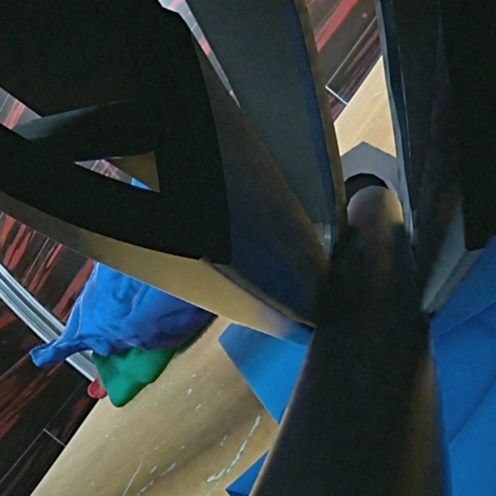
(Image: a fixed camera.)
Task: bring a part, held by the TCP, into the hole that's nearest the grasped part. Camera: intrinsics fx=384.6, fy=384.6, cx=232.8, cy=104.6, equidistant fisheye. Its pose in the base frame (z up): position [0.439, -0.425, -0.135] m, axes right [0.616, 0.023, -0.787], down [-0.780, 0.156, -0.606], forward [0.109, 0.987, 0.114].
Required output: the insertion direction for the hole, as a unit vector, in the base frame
[0.13, 0.97, -0.22]
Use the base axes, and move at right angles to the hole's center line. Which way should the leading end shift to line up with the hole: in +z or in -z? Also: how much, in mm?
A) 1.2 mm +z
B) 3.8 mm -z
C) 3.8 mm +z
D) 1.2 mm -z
A
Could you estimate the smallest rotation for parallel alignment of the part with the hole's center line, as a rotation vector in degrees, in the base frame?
[-3, 3, 11]
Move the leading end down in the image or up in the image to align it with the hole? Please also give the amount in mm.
up, 0.7 mm
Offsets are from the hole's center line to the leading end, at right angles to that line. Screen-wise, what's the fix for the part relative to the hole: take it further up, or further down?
Take it further up on the screen.
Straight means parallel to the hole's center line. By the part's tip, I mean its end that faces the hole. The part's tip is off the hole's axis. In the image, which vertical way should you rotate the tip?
Down
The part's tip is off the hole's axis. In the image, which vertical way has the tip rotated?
Up
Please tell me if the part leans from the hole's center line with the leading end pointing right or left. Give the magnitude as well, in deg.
right, 4°
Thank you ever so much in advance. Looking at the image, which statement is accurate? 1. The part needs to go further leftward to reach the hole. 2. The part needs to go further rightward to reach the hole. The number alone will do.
1
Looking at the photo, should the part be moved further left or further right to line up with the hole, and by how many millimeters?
Further left, 1.0 mm
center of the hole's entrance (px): (366, 204)
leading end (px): (374, 210)
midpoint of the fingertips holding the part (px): (378, 301)
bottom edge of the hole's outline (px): (366, 237)
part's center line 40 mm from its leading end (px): (372, 313)
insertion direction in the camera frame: [0.27, 0.19, 0.94]
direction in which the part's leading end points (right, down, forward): [0.34, 0.00, 0.94]
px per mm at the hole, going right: 4.4
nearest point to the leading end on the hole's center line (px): (369, 207)
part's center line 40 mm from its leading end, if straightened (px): (407, 243)
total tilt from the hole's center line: 12°
